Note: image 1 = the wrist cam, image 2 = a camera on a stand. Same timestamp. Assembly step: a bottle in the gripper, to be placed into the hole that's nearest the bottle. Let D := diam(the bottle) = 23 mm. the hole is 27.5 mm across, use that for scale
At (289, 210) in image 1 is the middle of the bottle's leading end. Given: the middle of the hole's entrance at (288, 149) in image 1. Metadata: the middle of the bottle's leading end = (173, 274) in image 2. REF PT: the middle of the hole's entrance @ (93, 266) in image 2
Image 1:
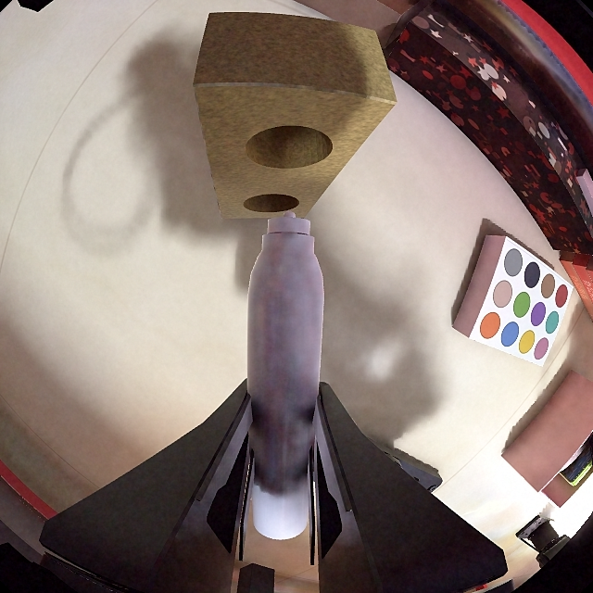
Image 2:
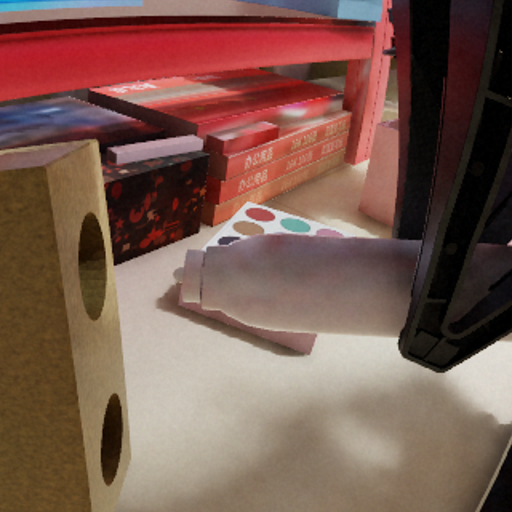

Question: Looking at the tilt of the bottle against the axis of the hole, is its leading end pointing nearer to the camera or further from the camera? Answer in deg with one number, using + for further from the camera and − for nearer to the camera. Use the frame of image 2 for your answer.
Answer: +1
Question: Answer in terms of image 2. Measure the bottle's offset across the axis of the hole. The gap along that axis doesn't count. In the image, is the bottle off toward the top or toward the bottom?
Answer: Bottom
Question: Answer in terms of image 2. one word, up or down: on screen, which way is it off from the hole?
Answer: down
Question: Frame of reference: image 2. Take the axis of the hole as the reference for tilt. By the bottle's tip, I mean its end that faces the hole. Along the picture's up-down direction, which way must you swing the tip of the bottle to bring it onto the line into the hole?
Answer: Downward
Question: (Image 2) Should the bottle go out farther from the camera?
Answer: No
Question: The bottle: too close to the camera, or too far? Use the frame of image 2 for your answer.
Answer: Too far
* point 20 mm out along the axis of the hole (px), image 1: (291, 208)
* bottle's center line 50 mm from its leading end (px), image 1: (283, 371)
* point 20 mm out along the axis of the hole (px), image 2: (173, 262)
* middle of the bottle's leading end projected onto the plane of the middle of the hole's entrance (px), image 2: (95, 277)
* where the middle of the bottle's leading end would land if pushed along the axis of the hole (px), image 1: (287, 154)
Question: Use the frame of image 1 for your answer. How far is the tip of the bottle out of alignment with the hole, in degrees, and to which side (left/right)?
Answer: 5 degrees, right
